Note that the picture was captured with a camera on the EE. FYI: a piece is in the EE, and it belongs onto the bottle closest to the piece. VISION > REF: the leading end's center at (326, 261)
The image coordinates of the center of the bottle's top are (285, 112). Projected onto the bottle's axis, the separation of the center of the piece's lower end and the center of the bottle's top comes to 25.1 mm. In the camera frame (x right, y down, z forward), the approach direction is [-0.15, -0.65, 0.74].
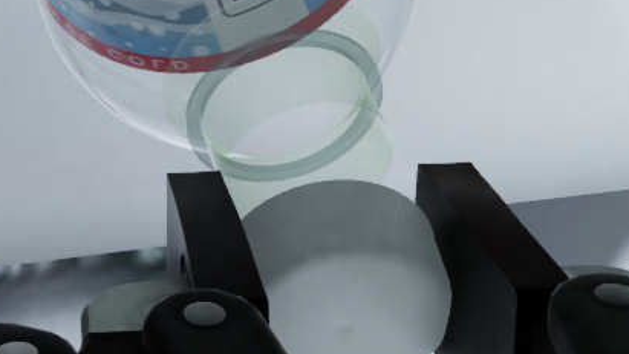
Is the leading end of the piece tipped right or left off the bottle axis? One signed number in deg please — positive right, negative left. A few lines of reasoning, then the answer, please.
Leading end at (326, 261)
10 mm back along its center line: (342, 320)
If it were straight, that would be at (349, 324)
The difference has a component of 5.4 px left
At about 8.3 px/mm, that's 5.4 / 8.3 = 0.7 mm
Its tail end leans asin(0.7 / 10) = 4° that way, so its leading end points right
Answer: 4

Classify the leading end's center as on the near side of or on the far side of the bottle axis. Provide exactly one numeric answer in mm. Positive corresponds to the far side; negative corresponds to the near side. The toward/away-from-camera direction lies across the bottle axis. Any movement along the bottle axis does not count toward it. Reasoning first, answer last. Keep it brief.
Leading end at (326, 261), bottle at (285, 112)
Gap along the axis ≈ 25.1 mm
Pushed straight on, it lands at (276, 125)
Its miss has a component of 9.0 px to the far side
Scale that way ≈ 4.9 px/mm
Offset = 9.0 / 4.9 = 1.8 mm
Answer: 1.8

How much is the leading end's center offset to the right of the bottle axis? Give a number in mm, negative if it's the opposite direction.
-1.9

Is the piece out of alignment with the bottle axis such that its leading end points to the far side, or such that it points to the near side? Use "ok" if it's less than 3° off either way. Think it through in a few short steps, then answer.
If it were straight, the piece would be seen about 53° from end-on
It's seen about 47° from end-on
Its tail end leans 53 - 47 = 6° to the near side, so its leading end points to the far side
Answer: far side
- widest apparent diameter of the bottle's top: 203 px
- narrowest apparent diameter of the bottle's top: 139 px
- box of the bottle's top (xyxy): [186, 36, 384, 182]
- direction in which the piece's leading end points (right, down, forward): [-0.05, -0.59, 0.81]
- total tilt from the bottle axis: 8°
